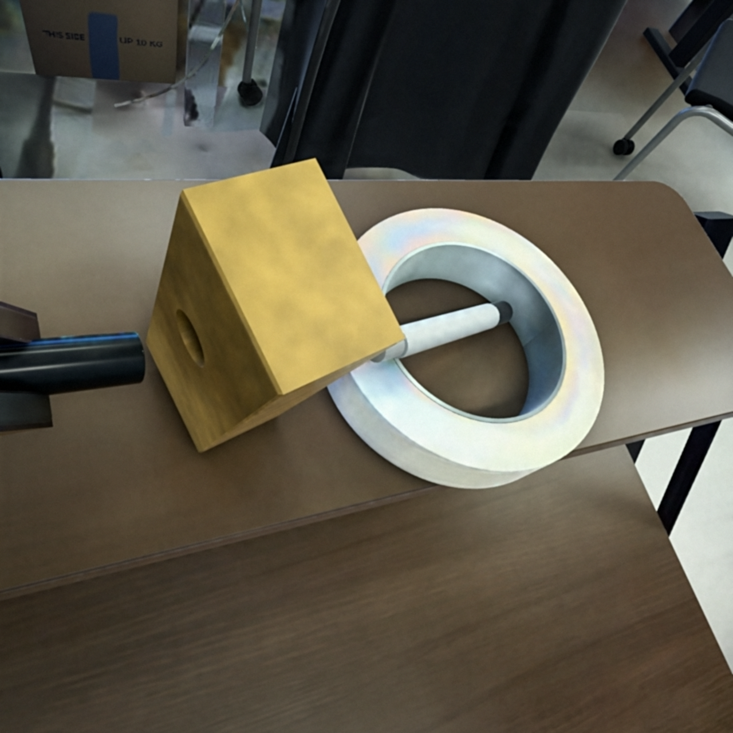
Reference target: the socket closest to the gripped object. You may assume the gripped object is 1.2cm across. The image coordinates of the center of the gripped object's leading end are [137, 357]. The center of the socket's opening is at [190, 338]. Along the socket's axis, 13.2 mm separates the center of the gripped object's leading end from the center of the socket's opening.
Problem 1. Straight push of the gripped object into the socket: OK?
Not yet. Tilt the gripped object's back end 15° toward the bottom of the picture and 8° away from the viewer, pivoting on its leading end. Move the gripped object 2.3 mm away from the viewer. Then guide it straight in.
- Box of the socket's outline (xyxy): [176, 308, 204, 367]
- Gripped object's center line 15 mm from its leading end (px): [64, 364]
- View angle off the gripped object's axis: 74°
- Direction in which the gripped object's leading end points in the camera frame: [0.78, -0.12, 0.62]
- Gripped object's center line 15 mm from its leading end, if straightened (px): [68, 383]
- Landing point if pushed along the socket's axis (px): [192, 337]
